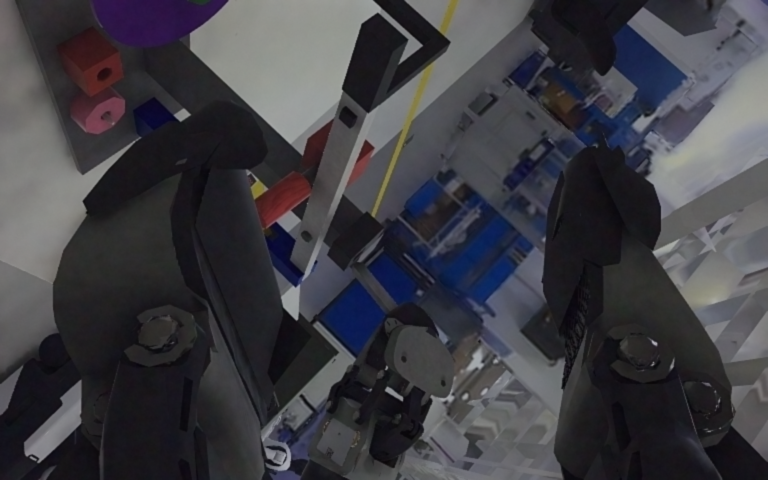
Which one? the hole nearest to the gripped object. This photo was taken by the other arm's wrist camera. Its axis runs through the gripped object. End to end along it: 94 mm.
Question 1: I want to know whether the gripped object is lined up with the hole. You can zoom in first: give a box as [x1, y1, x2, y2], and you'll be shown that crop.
[330, 210, 430, 310]
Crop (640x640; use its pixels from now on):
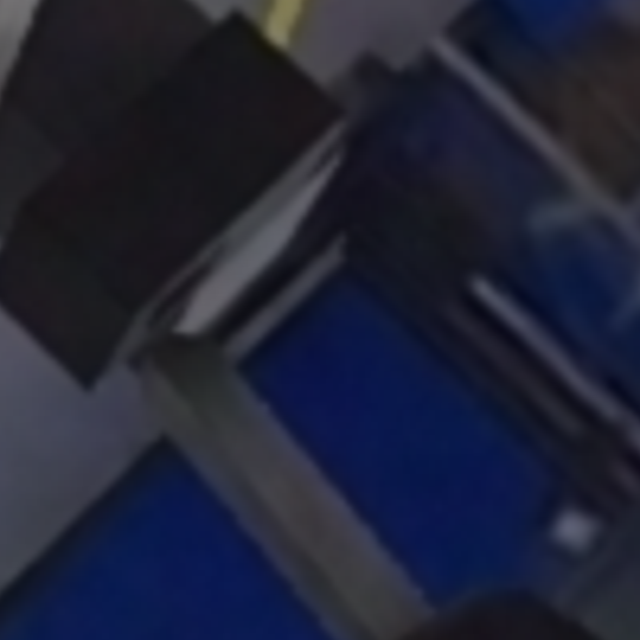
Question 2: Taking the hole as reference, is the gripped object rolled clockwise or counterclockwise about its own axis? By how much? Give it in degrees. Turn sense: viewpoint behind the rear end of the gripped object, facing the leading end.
Can't tell exactly from this view: probably between 22° clockwise and 20° counterclockwise. I'd look again from closer, or from another side.
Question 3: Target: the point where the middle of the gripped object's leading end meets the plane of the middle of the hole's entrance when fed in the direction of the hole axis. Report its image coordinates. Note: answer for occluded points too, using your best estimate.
[143, 335]
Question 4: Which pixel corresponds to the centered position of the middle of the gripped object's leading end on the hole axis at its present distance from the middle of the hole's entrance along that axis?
[199, 299]
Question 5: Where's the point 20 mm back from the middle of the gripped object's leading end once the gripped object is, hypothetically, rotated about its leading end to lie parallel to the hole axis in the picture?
[270, 456]
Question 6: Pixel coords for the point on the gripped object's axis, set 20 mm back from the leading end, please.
[254, 466]
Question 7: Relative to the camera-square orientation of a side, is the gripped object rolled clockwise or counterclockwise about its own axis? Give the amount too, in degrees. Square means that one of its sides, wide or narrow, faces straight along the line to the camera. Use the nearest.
Hard to tell from this view: probably between 51° clockwise and 8° clockwise. A closer look or another angle would help.
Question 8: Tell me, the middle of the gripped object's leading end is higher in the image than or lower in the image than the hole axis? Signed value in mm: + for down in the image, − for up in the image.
8.2
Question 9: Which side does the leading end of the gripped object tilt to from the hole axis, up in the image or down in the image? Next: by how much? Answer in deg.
6° up
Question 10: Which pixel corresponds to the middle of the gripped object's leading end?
[157, 348]
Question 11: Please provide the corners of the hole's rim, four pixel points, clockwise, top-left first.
[163, 299], [228, 238], [206, 274], [143, 334]
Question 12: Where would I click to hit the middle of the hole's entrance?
[185, 286]
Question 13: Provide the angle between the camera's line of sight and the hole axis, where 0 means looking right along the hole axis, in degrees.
84
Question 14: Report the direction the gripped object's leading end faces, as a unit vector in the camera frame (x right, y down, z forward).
[-0.62, -0.73, 0.27]
